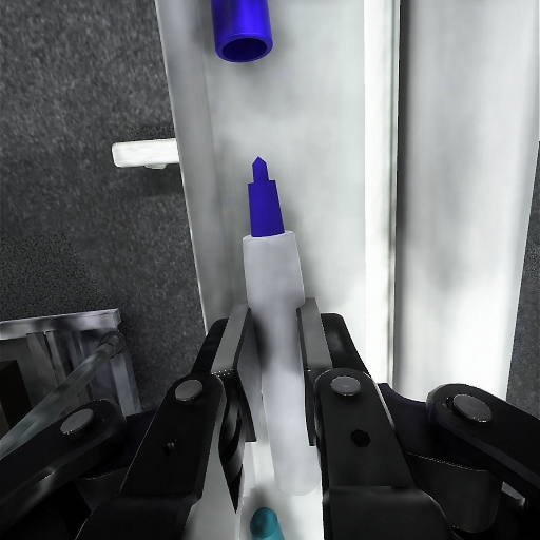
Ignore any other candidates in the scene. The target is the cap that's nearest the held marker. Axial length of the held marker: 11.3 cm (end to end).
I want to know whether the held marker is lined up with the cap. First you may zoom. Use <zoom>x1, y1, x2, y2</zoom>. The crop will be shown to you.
<zoom>70, 0, 390, 320</zoom>
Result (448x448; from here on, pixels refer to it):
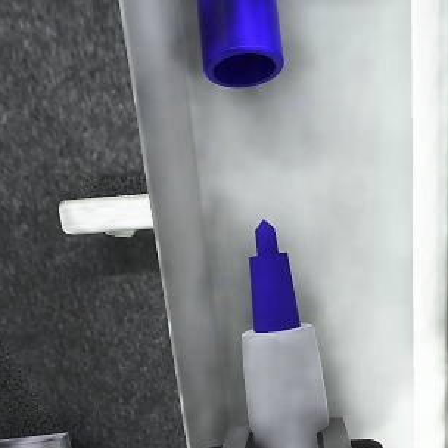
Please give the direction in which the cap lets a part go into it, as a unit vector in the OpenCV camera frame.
[-0.11, -0.96, -0.24]
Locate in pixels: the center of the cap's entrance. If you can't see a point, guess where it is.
(244, 70)
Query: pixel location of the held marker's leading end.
(263, 218)
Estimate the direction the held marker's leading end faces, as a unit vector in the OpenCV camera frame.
[-0.12, -0.96, -0.24]
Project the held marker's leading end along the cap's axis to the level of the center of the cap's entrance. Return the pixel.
(245, 65)
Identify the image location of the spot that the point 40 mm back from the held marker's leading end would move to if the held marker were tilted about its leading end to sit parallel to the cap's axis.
(285, 408)
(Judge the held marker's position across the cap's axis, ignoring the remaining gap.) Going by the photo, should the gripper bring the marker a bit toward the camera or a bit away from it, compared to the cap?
A bit away from the camera, 2 mm.
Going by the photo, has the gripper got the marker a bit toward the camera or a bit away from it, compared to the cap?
A bit toward the camera, 2 mm.
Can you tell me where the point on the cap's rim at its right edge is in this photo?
(275, 66)
